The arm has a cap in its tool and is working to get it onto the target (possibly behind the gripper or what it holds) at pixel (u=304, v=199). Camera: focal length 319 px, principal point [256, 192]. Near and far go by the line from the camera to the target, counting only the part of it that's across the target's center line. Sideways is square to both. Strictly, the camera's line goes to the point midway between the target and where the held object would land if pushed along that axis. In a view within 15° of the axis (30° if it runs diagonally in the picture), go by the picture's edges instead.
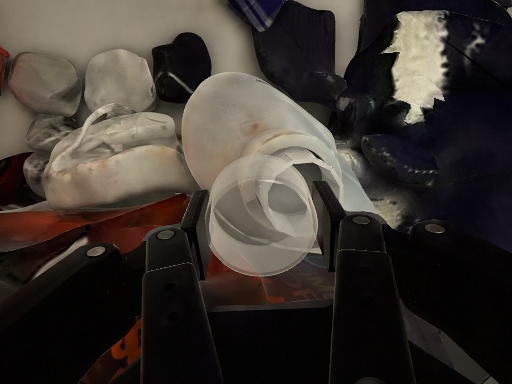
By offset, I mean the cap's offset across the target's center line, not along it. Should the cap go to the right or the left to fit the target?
It should go to the right.
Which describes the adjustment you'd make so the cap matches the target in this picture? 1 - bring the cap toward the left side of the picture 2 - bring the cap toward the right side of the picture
2
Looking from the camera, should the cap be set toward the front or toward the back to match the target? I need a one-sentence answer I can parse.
It should be set toward the back.
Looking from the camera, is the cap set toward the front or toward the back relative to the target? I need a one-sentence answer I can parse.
It is set toward the front.
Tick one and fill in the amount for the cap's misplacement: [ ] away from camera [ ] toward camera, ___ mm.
Toward camera, 11.6 mm
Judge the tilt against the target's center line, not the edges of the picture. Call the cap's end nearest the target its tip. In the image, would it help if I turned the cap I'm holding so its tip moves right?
No
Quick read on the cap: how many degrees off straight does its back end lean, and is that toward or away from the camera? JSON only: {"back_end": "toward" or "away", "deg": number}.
{"back_end": "away", "deg": 2}
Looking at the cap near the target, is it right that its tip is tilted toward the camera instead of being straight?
Yes
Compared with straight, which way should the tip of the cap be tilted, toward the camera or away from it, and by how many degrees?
Away from the camera, 2°
